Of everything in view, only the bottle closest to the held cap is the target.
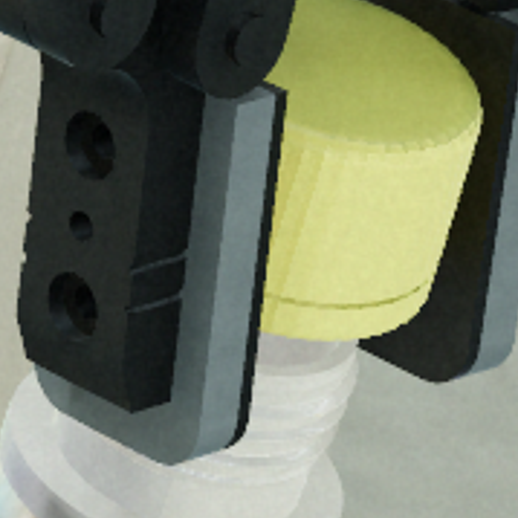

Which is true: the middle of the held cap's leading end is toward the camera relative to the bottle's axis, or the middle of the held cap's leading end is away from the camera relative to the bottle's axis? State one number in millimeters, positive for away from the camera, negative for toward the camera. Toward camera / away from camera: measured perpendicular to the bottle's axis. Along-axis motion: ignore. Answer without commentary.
-1.3
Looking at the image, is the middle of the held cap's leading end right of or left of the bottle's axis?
Right
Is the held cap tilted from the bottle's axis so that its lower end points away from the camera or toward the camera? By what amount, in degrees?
Toward, 1 degree
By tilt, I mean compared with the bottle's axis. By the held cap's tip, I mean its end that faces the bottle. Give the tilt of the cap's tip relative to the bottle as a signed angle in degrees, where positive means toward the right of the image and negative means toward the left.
+2°
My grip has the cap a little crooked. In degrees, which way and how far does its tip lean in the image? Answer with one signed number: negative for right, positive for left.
-2°
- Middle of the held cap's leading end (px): (269, 251)
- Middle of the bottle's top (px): (235, 297)
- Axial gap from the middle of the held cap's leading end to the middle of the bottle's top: 6.8 mm
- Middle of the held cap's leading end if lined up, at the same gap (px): (256, 239)
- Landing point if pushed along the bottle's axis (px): (247, 309)
